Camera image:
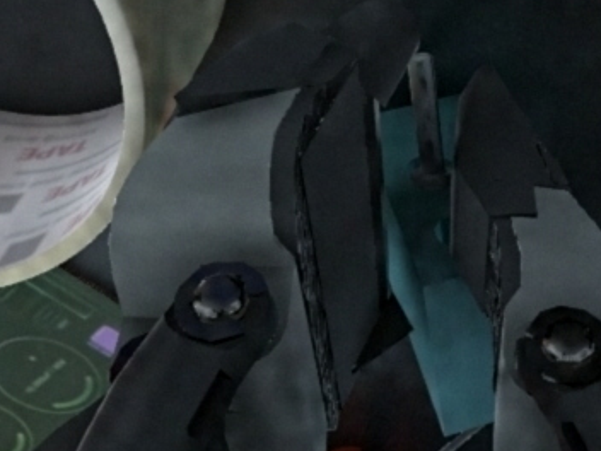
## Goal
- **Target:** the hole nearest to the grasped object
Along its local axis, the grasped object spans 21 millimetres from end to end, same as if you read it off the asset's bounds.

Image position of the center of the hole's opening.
[462, 231]
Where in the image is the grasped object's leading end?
[434, 182]
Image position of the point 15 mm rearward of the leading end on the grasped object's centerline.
[424, 92]
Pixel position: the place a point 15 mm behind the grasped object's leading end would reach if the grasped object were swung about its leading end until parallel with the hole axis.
[424, 103]
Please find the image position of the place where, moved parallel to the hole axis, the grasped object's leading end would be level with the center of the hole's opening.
[438, 216]
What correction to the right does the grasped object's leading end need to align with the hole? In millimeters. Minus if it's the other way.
3.6
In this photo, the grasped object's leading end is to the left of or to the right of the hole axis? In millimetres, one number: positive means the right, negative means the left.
-3.6
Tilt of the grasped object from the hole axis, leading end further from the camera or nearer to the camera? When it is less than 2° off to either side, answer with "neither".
Nearer
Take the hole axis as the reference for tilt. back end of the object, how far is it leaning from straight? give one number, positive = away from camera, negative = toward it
+17°
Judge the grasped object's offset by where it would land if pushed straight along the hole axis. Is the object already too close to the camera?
No
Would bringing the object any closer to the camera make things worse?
No
